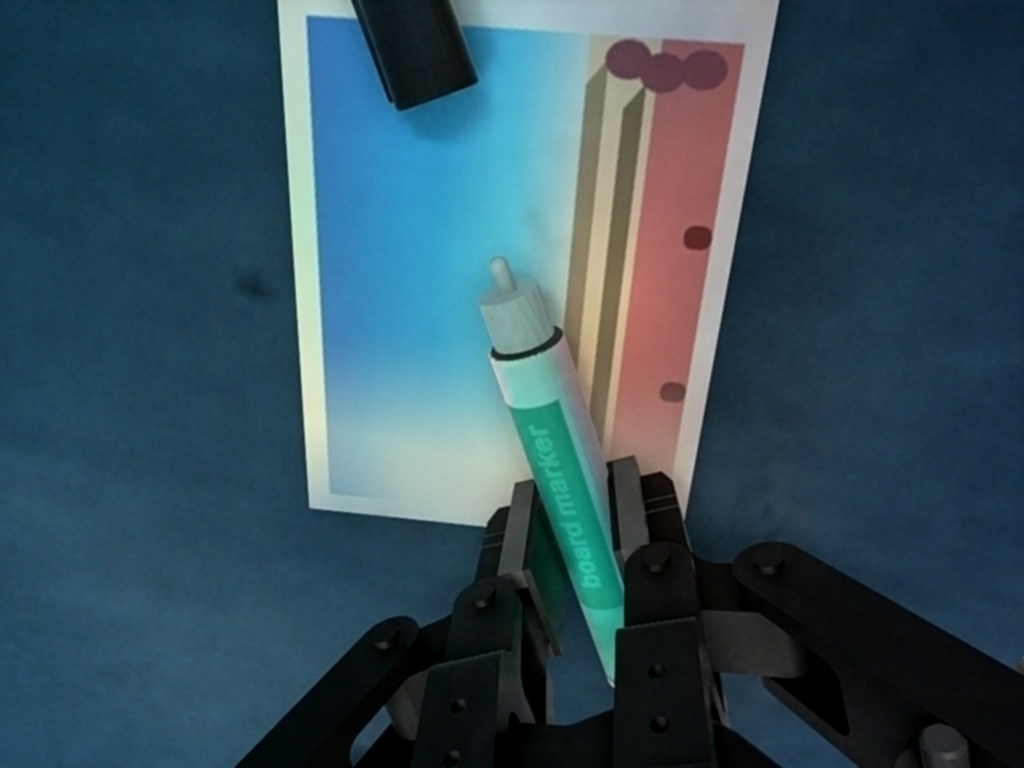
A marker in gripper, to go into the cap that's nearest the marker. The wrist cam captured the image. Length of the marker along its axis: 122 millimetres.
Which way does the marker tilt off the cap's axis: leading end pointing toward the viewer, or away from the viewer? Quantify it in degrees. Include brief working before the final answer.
Leading end at (496, 256)
50 mm back along its center line: (568, 466)
If it were straight, that would be at (571, 471)
The difference has a component of 5.4 px away from the viewer
At about 2.2 px/mm, that's 5.4 / 2.2 = 2.5 mm
Its rear end leans asin(2.5 / 50) = 3° that way, so its leading end points toward the viewer
So: Toward, 3°
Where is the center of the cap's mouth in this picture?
(438, 97)
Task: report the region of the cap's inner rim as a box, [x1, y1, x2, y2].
[403, 85, 474, 110]
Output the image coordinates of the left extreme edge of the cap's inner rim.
(403, 110)
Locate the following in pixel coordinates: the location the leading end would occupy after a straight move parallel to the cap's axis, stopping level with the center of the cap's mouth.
(440, 97)
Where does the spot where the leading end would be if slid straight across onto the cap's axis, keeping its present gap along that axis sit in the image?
(492, 250)
